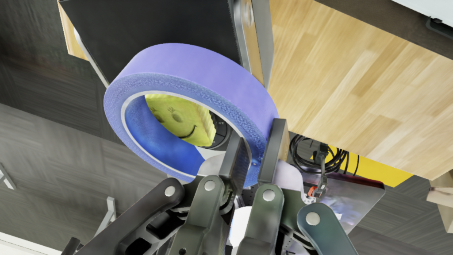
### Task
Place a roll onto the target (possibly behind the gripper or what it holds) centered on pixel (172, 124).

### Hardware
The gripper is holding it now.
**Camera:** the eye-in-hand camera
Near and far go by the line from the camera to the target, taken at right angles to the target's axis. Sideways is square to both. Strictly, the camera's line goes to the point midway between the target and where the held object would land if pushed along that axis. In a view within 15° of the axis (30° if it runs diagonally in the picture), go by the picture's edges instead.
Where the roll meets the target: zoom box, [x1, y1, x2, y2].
[100, 0, 350, 250]
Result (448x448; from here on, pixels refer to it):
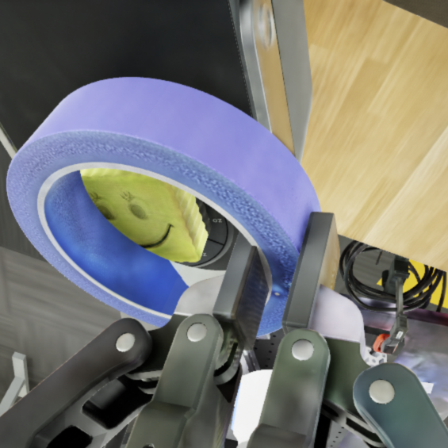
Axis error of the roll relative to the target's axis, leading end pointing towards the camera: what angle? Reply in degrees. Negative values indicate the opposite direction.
6
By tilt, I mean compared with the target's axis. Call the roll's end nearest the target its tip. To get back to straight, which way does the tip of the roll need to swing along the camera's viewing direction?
Away from the camera
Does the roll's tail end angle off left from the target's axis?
Yes
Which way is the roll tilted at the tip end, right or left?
Right
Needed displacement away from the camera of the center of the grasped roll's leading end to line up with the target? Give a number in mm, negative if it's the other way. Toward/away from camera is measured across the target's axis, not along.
32
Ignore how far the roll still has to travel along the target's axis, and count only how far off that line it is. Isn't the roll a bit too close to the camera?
Yes
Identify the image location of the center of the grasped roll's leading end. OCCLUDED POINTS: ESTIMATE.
[178, 204]
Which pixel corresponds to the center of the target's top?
[129, 222]
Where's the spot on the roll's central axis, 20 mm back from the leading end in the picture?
[157, 246]
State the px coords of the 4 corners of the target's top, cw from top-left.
[48, 177], [168, 172], [203, 263], [99, 261]
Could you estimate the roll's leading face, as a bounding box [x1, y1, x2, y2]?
[45, 76, 322, 289]
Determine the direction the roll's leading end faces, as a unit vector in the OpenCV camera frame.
[0.30, -0.74, 0.60]
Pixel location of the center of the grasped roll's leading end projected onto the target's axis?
[121, 237]
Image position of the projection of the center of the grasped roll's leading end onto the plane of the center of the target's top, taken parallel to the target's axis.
[185, 188]
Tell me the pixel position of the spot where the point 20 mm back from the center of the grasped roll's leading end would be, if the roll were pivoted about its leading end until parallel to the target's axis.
[162, 245]
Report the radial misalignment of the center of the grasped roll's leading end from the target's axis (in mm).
35 mm
